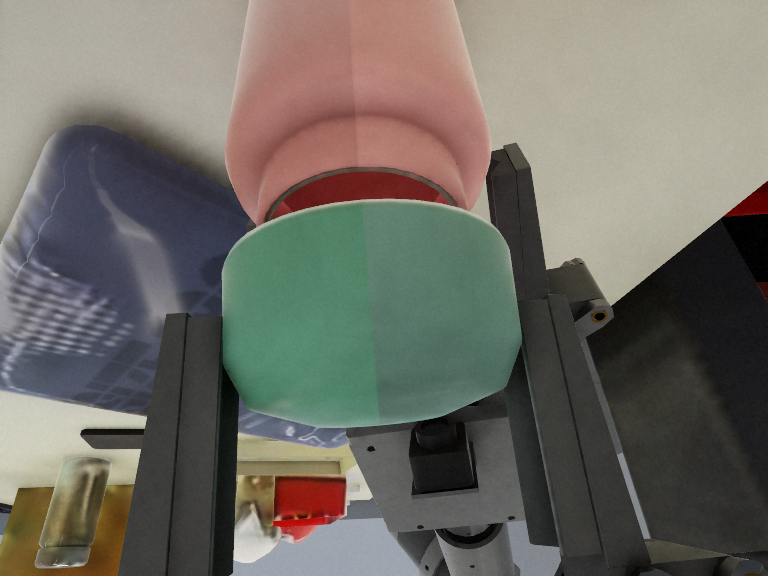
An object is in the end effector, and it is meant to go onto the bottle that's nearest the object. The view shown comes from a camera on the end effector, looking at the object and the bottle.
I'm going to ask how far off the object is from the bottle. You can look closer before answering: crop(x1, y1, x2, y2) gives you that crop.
crop(60, 0, 500, 440)
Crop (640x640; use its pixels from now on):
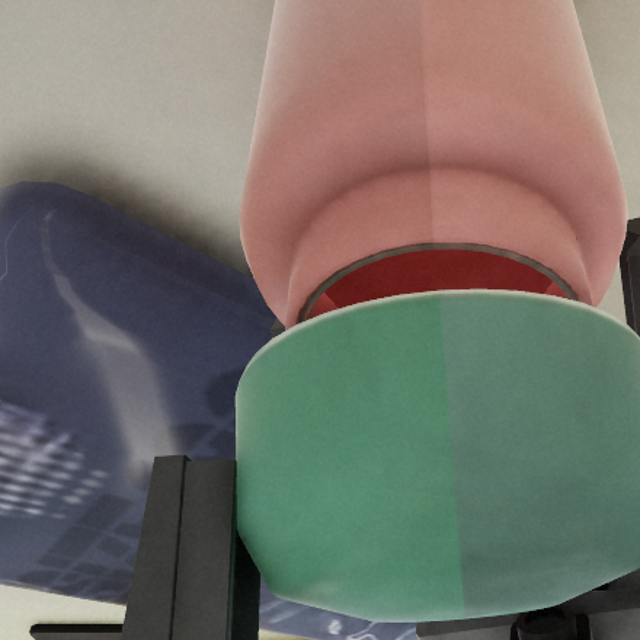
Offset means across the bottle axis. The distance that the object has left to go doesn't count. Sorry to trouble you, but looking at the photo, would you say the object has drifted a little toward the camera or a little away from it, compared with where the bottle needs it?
away
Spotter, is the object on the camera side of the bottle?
No
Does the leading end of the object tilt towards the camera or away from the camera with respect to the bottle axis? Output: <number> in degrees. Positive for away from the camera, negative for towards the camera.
-11.3
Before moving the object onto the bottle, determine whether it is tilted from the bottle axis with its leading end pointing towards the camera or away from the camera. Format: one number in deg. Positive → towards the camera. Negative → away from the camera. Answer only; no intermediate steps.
11.3
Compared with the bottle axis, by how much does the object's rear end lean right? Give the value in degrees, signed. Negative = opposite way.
1.2
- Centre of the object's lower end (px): (447, 388)
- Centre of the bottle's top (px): (442, 345)
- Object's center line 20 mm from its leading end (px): (455, 493)
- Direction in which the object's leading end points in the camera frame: [-0.08, -0.93, 0.35]
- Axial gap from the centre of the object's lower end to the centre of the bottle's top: 8.0 mm
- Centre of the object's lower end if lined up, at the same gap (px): (444, 380)
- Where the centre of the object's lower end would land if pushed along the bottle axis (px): (445, 354)
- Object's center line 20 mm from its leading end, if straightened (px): (452, 485)
